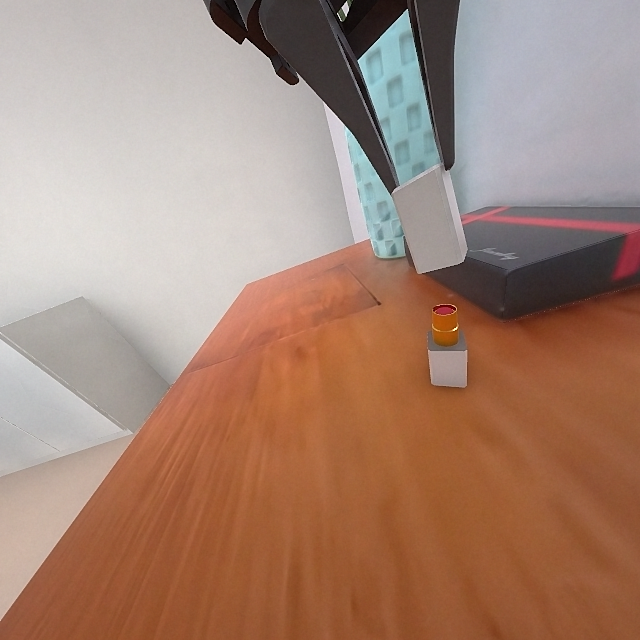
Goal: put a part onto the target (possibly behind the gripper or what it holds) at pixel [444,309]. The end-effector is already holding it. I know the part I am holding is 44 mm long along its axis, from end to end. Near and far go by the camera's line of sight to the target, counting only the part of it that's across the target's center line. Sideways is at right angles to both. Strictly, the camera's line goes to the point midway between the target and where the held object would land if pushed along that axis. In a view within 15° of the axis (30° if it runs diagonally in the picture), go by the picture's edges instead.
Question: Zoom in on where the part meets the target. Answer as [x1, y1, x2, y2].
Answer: [350, 170, 540, 360]
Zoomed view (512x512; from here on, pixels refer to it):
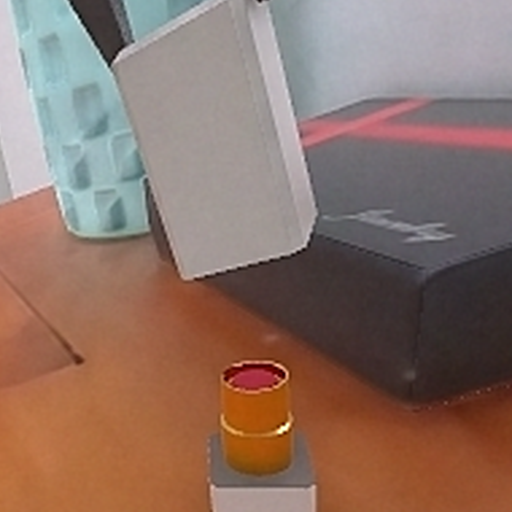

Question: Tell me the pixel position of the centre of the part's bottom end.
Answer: x=248, y=246

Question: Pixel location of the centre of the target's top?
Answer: x=253, y=376

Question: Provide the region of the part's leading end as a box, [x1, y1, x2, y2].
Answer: [179, 209, 318, 282]

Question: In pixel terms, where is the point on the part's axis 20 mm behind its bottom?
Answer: x=220, y=149

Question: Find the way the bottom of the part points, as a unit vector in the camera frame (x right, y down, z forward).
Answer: [0.46, 0.83, 0.33]

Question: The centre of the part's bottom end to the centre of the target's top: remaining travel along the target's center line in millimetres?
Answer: 31 mm

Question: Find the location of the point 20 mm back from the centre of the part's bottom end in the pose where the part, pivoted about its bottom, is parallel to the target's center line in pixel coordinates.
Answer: x=243, y=142

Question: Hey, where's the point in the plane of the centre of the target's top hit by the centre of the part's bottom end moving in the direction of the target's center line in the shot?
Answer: x=254, y=375

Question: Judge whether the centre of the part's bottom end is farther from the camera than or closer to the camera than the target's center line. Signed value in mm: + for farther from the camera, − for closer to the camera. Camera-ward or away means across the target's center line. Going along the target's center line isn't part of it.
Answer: 0

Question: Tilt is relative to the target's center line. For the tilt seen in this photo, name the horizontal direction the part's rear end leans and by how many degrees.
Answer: Left, 10.8°

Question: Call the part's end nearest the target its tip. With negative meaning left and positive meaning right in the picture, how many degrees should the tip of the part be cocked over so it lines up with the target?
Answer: -10.8°
